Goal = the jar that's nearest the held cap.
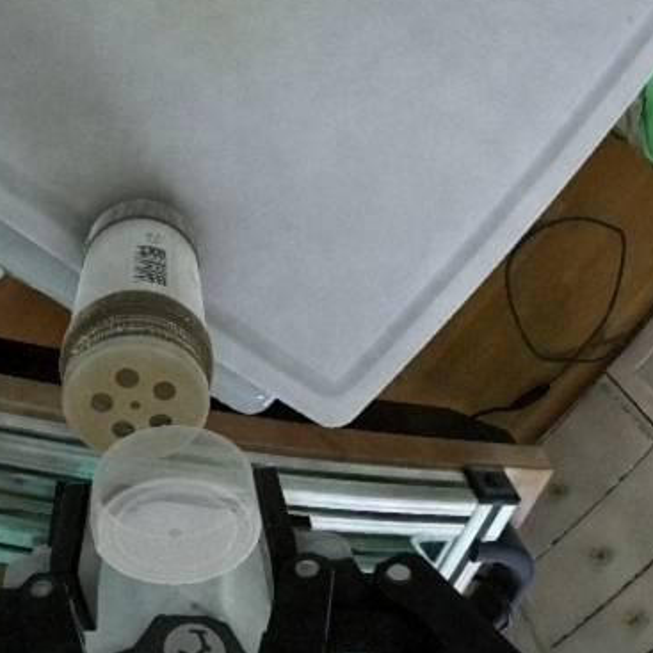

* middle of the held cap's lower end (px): [173, 486]
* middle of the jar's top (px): [135, 405]
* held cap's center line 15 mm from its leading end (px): [175, 526]
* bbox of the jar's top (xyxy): [60, 341, 210, 462]
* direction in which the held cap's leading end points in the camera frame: [-0.07, -0.42, 0.90]
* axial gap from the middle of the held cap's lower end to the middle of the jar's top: 8.0 mm
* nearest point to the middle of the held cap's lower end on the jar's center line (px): [135, 424]
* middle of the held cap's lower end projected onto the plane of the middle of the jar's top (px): [172, 467]
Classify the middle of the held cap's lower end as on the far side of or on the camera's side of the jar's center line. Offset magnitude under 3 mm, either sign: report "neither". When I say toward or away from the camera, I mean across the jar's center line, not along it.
far side
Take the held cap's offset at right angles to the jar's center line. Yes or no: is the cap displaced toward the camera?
No
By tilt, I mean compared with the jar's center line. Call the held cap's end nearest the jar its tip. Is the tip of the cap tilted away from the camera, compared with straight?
No
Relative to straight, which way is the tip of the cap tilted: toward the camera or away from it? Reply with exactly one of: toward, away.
toward
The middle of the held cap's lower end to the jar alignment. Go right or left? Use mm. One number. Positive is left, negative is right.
9.6
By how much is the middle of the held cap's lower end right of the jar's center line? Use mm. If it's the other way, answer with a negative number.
9.6
